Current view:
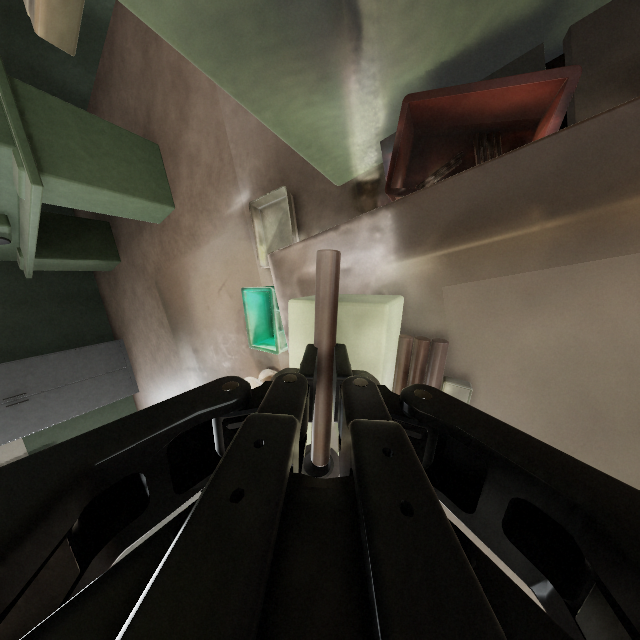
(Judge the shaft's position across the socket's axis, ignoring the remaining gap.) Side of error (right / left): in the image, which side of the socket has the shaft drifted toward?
Right
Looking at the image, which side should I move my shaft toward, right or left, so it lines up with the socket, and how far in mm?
Left, 2 mm
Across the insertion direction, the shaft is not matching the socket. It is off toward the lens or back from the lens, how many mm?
Back from the lens, 1 mm.
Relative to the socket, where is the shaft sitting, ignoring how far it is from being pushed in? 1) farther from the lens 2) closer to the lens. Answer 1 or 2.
1
